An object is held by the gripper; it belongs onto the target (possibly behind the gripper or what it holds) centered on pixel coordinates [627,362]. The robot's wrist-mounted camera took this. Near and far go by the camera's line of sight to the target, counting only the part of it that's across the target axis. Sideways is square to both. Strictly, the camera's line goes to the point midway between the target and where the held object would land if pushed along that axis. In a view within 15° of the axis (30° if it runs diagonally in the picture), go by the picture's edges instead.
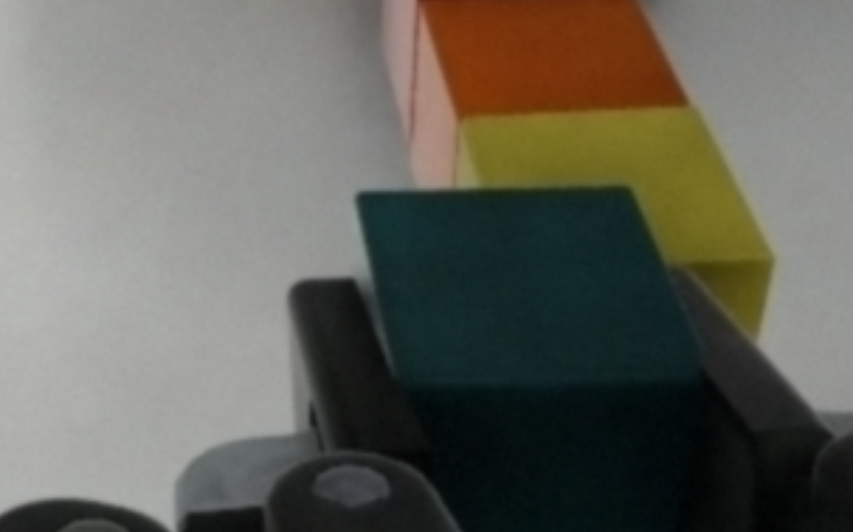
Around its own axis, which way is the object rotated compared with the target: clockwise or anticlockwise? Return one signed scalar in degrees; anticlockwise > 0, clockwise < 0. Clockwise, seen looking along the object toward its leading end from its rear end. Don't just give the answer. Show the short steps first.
Across its leading end, its midline runs from (344, 294) to (612, 288)
Matched to the target, that would run from (343, 298) to (612, 284)
So it's rolled about 2° clockwise
Answer: -2
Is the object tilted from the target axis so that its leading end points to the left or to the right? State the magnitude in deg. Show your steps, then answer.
Leading end at (477, 291)
20 mm back along its center line: (524, 445)
If it were straight, that would be at (523, 447)
The difference has a component of 1.8 px to the right
At about 11.89 px/mm, that's 1.8 / 11.89 = 0.2 mm
Its rear end leans asin(0.2 / 20) = 1° that way, so its leading end points to the left
Answer: 1° left
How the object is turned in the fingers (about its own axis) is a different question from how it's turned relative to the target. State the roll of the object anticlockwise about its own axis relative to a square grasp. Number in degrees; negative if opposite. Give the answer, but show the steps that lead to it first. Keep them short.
Across its leading end, its midline runs from (344, 294) to (612, 288)
Square in the fingers, that would run from (343, 296) to (612, 285)
So it's rolled about 1° clockwise
Answer: -1
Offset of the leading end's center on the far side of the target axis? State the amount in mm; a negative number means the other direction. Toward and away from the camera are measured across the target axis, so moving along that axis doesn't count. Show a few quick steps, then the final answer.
Leading end at (477, 291), target at (627, 362)
Gap along the axis ≈ 2.2 mm
Pushed straight on, it lands at (473, 275)
Its miss has a component of 125.5 px nearer to the camera
Scale that way ≈ 7.47 px/mm
Offset = 125.5 / 7.47 = 16.8 mm
Answer: -16.8
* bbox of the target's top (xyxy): [487, 256, 780, 459]
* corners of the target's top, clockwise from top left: (506, 269), (780, 256), (739, 448), (487, 459)
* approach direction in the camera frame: [0.00, -0.57, 0.82]
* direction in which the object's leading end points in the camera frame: [-0.01, -0.56, 0.83]
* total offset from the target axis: 20.3 mm
